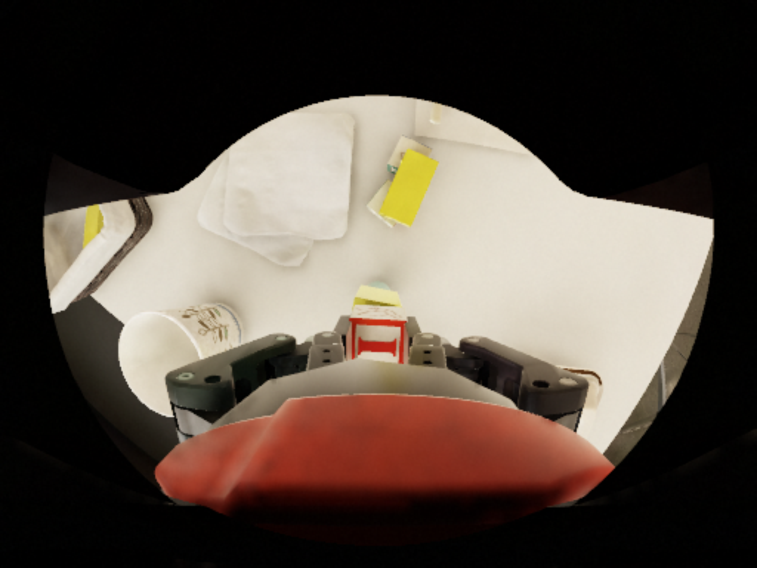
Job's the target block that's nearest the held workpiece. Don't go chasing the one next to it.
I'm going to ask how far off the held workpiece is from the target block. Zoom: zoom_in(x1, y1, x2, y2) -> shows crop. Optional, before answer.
zoom_in(320, 260, 470, 410)
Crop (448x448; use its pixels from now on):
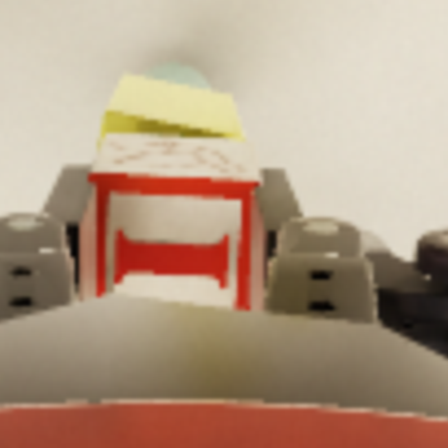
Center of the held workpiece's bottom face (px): x=176, y=209
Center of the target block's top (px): x=161, y=193
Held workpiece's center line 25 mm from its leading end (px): x=172, y=250
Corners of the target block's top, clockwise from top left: x=103, y=108, x=246, y=137, x=216, y=274, x=78, y=247
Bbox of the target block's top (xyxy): [78, 108, 246, 274]
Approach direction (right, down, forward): [0.00, -0.13, 0.99]
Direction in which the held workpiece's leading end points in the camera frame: [0.03, -0.16, 0.99]
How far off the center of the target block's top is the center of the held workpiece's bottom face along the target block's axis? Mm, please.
Can't tell exactly from nearly end-on: roughly 0 to 19 mm. A side view would settle it.
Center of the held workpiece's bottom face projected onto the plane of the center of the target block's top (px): x=176, y=204
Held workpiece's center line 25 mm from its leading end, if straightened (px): x=175, y=245
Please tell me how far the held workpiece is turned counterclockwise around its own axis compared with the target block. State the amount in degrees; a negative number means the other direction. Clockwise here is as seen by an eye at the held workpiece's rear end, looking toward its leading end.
9
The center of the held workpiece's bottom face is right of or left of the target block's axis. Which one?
Right
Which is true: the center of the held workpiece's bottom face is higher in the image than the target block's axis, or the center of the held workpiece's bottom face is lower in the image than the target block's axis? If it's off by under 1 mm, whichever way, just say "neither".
Lower
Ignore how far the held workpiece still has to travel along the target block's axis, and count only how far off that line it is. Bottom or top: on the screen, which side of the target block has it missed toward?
bottom
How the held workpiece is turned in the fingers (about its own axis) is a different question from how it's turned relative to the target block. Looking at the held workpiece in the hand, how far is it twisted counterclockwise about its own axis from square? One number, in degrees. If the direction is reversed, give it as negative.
-2
